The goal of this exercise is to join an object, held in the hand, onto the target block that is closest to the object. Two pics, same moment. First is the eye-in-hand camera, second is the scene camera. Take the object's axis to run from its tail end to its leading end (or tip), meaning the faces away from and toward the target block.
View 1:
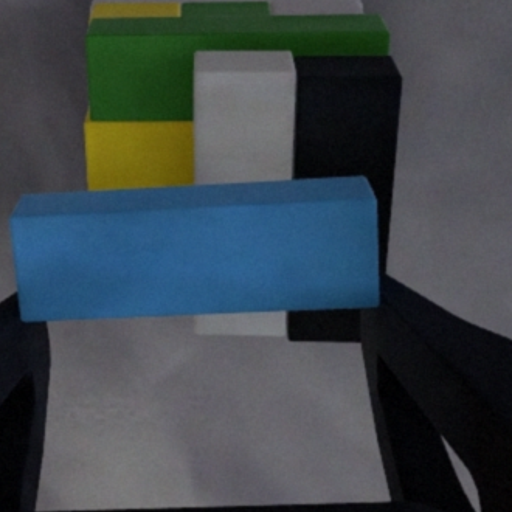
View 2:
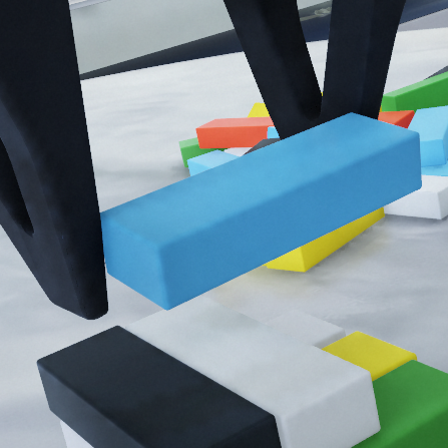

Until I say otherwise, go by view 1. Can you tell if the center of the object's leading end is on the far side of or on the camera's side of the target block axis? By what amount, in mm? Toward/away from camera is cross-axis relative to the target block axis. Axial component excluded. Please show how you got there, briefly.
View 1: leading end at (194, 235), target block at (140, 164)
View 2: leading end at (273, 229), target block at (343, 362)
Let g be the gap along the axis, d the offset away from view 1's camera, and s the offset to the right in view 1
s ≈ 9.6 mm
In view 1 it looks 9.5 mm out along the axis: 0.46 g + 0.89 d - 0.05 s = 9.5
In view 2 it looks 22.1 mm out along the axis: 0.89 g + 0.4 d - 0.21 s = 22.1
Solving: g = 28.7 mm, d = -3.6 mm
Final answer: 3.6 mm to the camera's side

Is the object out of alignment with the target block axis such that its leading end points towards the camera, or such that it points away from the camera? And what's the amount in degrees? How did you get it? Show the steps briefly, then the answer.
If it were straight, the object would be seen about 31° from end-on
It's seen about 22° from end-on
Its tail end leans 31 - 22 = 9° towards the camera, so its leading end points away from the camera
Final answer: 9 degrees away

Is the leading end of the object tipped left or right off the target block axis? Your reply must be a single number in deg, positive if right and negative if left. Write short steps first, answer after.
Leading end at (194, 235)
10 mm back along its center line: (193, 262)
If it were straight, that would be at (193, 272)
The difference has a component of 1.0 px left
At about 7.14 px/mm, that's 1.0 / 7.14 = 0.1 mm
Its tail end leans asin(0.1 / 10) = 1° that way, so its leading end points right
Final answer: 1

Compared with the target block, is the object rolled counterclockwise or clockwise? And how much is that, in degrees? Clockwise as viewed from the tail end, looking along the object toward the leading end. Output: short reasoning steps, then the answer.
Across its leading end, its midline runs from (26, 244) to (367, 227)
Matched to the target block, that would run from (25, 236) to (367, 234)
So it's rolled about 3° counterclockwise
Final answer: 3 degrees counterclockwise

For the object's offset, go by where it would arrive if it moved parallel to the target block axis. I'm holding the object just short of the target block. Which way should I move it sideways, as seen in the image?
Left.

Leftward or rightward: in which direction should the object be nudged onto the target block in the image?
Leftward

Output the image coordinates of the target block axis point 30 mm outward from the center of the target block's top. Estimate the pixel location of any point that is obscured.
(128, 254)

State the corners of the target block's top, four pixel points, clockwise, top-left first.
(81, 122), (195, 120), (197, 205), (88, 205)

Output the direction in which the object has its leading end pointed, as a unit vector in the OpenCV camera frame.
[0.08, -0.25, 0.97]

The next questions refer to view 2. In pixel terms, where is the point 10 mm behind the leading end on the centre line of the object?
(266, 171)

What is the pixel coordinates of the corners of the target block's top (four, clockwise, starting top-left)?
(269, 373), (356, 328), (419, 352), (329, 402)

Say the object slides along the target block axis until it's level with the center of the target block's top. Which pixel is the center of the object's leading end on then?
(306, 391)

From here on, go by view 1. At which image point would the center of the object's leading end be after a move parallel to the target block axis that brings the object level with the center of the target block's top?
(196, 151)

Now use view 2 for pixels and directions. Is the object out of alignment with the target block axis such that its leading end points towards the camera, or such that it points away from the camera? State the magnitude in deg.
8 degrees away

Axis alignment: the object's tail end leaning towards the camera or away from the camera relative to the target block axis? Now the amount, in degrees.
8 degrees towards

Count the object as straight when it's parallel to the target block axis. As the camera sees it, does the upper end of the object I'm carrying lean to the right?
Yes
